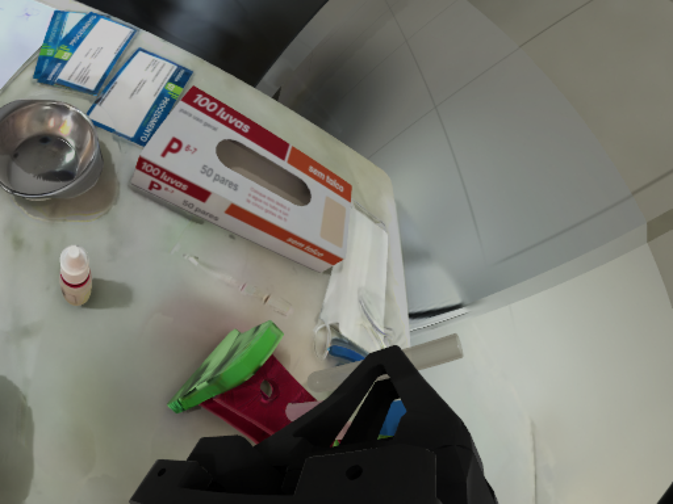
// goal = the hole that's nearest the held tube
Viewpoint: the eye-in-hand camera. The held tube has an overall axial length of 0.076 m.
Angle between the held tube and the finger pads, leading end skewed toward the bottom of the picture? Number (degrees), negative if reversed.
0

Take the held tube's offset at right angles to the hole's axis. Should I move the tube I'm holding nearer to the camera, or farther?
I should move it nearer.

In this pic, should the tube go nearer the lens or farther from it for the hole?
Nearer

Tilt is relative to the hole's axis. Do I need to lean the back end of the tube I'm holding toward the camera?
Yes.

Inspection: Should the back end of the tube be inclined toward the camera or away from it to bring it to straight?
The back end should be inclined 19° toward the camera.
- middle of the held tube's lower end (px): (309, 383)
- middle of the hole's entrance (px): (270, 389)
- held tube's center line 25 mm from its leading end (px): (352, 374)
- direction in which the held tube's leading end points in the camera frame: [-0.85, 0.36, 0.39]
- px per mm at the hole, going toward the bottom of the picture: 1.7
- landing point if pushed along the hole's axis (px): (277, 388)
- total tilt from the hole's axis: 19 degrees
